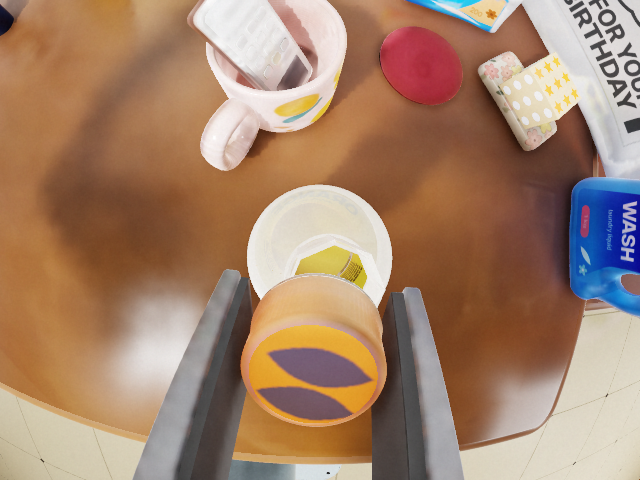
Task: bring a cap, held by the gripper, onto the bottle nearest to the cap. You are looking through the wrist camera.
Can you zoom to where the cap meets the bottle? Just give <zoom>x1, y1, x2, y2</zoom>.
<zoom>150, 130, 440, 420</zoom>
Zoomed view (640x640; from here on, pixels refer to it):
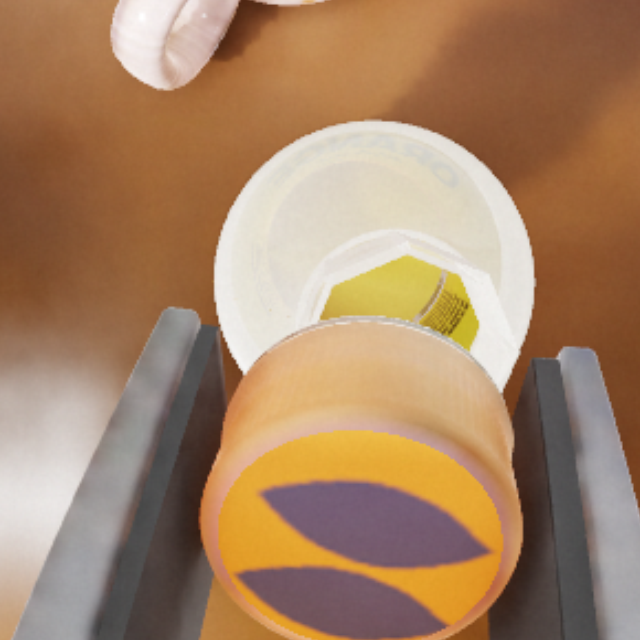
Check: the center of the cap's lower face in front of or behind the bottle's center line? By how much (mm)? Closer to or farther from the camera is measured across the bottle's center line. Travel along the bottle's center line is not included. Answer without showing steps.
behind, 8 mm
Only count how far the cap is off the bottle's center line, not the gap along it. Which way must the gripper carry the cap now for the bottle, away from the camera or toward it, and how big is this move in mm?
Toward the camera, 8 mm.
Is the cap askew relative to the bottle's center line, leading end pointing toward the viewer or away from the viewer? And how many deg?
toward, 6°
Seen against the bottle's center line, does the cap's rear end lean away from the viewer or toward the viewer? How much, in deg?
away, 6°
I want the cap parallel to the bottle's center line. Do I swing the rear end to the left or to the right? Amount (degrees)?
right, 8°
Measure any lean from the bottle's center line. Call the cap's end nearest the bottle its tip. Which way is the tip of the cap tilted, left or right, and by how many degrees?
Right, 8 degrees
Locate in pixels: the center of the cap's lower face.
(368, 447)
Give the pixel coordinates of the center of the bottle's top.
(407, 357)
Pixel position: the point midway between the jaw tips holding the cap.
(370, 422)
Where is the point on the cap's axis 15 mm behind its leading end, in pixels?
(361, 522)
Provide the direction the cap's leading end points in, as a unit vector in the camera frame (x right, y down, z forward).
[0.04, -0.24, 0.97]
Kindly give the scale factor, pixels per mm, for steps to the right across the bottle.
8.1
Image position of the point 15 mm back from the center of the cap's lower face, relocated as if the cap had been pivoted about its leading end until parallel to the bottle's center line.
(376, 505)
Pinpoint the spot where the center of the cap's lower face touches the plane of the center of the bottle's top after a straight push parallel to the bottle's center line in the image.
(365, 430)
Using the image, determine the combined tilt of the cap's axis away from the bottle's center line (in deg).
10°
